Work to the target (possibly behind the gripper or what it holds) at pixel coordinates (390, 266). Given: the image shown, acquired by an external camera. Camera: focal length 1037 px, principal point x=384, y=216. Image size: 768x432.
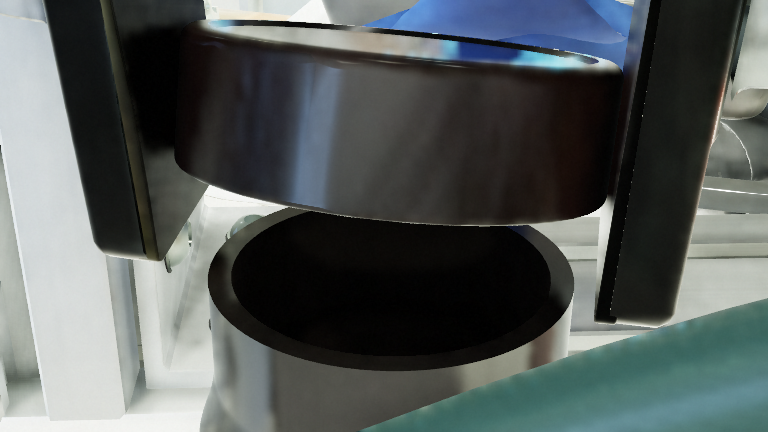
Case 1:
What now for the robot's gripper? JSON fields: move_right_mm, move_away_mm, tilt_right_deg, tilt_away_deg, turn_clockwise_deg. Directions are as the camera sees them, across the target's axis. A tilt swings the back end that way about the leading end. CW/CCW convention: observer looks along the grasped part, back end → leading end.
{"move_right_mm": 0.1, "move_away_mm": 0.0, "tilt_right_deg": -5, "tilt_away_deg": -13, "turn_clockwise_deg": 0}
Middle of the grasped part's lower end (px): x=390, y=173
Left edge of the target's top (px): x=207, y=265
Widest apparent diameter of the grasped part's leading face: 433 px
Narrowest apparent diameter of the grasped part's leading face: 82 px
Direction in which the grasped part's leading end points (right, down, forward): [-0.10, 0.97, 0.23]
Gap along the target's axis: 11 mm
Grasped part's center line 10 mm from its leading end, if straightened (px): x=391, y=83
